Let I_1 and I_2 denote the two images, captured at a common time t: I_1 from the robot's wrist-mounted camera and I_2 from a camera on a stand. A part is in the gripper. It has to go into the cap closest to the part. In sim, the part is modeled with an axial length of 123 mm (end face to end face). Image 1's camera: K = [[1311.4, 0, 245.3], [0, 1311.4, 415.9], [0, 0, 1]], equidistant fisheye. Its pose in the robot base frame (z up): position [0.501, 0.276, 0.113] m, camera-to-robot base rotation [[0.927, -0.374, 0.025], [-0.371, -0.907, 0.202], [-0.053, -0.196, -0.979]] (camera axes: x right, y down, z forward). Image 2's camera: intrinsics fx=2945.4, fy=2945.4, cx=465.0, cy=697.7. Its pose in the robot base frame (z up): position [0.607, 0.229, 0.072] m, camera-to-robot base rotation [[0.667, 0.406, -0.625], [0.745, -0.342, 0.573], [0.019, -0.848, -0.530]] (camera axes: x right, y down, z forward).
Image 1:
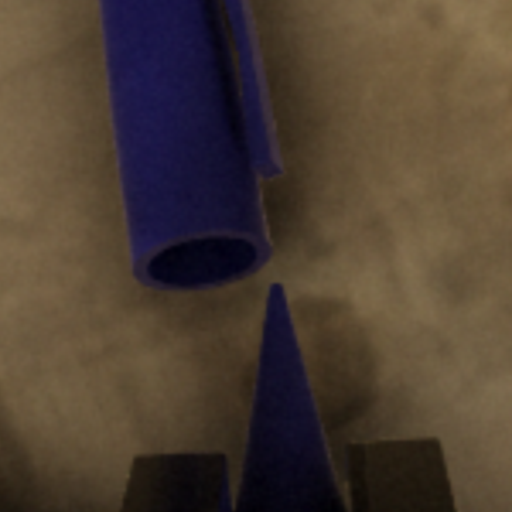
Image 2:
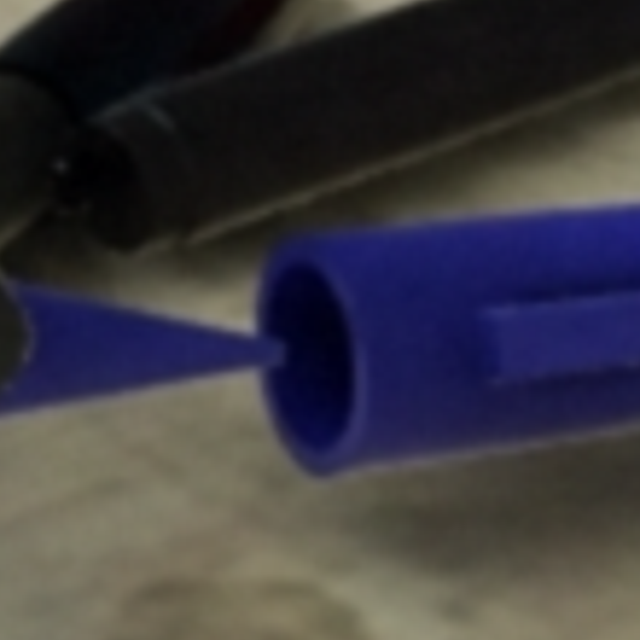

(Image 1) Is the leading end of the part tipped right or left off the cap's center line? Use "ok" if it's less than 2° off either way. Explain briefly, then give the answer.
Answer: Leading end at x=276, y=284
10 mm back along its center line: x=282, y=400
If it were straight, that would be at x=298, y=402
The difference has a component of 15.1 px left
At about 12.97 px/mm, that's 15.1 / 12.97 = 1.2 mm
Its rear end leans asin(1.2 / 10) = 7° that way, so its leading end points right
=> right
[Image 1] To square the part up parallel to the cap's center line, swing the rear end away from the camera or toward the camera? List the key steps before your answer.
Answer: Leading end at x=276, y=284
10 mm back along its center line: x=282, y=400
If it were straight, that would be at x=298, y=402
The difference has a component of 3.2 px toward the camera
At about 3.92 px/mm, that's 3.2 / 3.92 = 0.8 mm
Its rear end leans asin(0.8 / 10) = 5° that way, so its leading end points away from the camera
=> away
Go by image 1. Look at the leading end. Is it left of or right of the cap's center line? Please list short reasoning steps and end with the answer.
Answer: Leading end at x=276, y=284, cap at x=202, y=262
Gap along the axis ≈ 4.5 mm
Pushed straight in, it lands at x=266, y=234
Its miss has a component of 67.8 px right
Scale that way ≈ 12.16 px/mm
Offset = 67.8 / 12.16 = 5.6 mm
=> right
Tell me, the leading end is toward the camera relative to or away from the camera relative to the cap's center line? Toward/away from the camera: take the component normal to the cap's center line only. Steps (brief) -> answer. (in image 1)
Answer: Image 1: leading end at x=276, y=284, cap at x=202, y=262
Image 2: leading end at x=283, y=353, cap at x=309, y=357
Let g be the gap along the axis, d the offset away from image 1's camera, and s the offset to the right in image 1
s ≈ 5.6 mm
In image 1 it looks 2.8 mm out along the axis: 0.91 g + 0.41 d - 0.01 s = 2.8
In image 2 it looks -0.4 mm across the axis (down is positive): 0.9 d + 0.44 s = -0.4
Solving: g = 4.6 mm, d = -3.2 mm
=> toward
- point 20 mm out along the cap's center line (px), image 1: x=241, y=492
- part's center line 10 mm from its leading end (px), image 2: x=75, y=350
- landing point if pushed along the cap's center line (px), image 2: x=369, y=342
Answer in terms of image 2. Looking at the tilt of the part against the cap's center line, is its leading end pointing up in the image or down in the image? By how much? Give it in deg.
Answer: down, 7°
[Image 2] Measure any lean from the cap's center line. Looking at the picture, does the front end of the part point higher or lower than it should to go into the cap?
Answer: lower
